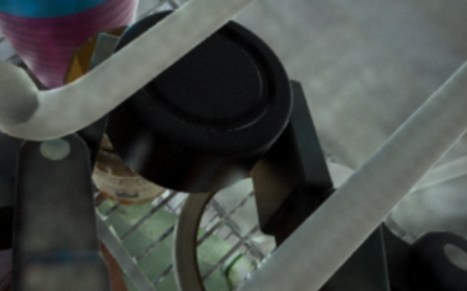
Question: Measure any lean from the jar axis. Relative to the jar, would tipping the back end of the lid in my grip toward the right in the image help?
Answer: No
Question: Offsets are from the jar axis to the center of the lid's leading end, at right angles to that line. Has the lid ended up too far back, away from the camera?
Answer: No
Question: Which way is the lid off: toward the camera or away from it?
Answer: Toward the camera, 15.7 mm.
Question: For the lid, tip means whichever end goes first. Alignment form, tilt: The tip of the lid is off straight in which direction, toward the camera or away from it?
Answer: The tip is off straight by 14° toward the camera.
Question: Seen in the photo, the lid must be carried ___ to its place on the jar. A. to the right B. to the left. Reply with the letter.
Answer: B
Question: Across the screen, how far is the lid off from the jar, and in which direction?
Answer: 17.5 mm to the right
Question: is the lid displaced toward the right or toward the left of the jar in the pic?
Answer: toward the right
